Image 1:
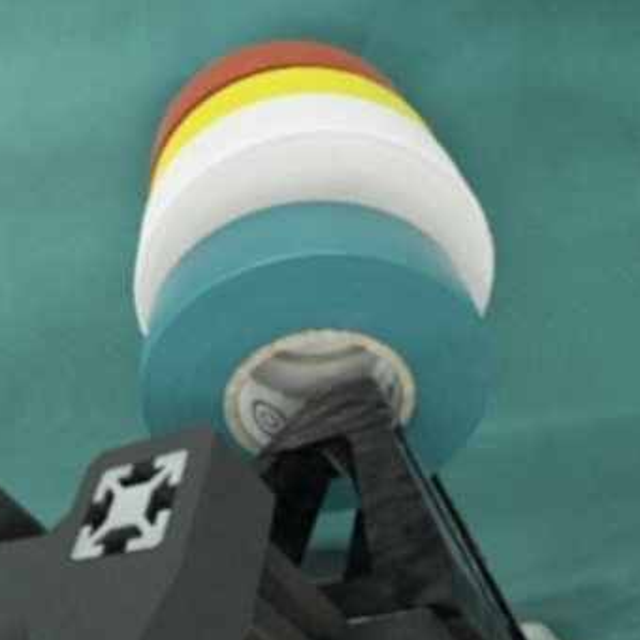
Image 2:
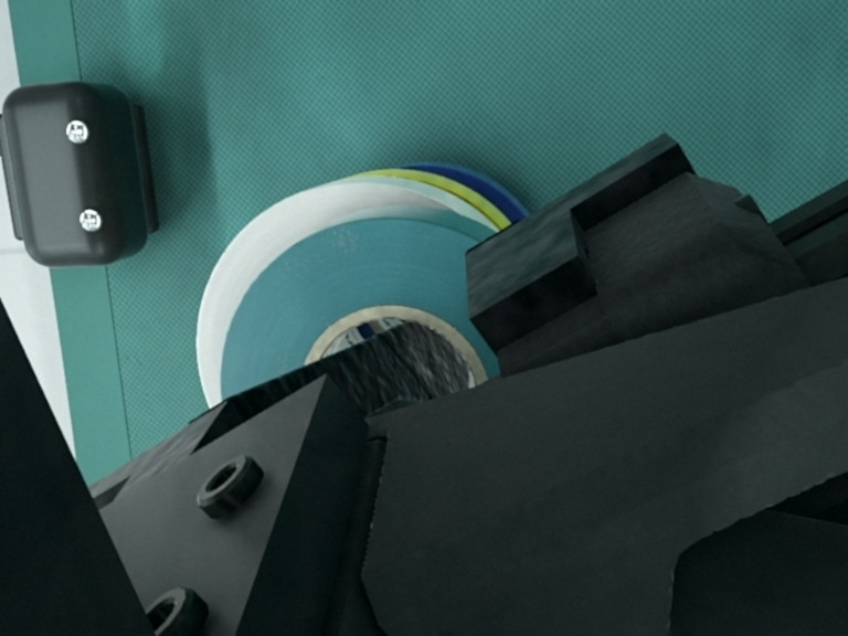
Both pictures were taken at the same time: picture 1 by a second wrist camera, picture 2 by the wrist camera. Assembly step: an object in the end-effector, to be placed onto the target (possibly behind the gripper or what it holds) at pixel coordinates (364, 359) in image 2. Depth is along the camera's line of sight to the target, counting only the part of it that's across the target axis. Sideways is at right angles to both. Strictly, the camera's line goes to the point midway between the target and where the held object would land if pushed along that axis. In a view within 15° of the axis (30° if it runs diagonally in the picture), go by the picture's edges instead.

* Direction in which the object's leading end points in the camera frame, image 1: [-0.04, -0.58, 0.81]
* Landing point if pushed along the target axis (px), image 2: (410, 365)
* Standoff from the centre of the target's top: 3 mm
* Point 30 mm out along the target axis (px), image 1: (338, 396)
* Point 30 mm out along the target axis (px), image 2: (334, 402)
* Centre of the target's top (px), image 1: (318, 297)
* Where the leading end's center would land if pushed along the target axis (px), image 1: (310, 335)
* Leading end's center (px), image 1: (311, 344)
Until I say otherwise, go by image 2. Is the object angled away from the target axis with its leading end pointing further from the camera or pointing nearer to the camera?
Nearer
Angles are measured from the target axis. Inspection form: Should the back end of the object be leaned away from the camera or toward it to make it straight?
The back end should be leaned 2° toward the camera.
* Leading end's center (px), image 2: (408, 369)
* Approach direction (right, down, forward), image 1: [-0.07, -0.59, 0.81]
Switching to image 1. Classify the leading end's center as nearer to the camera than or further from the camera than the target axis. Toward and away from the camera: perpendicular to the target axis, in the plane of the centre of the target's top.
Further
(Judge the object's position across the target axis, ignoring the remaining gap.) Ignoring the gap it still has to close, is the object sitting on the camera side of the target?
No
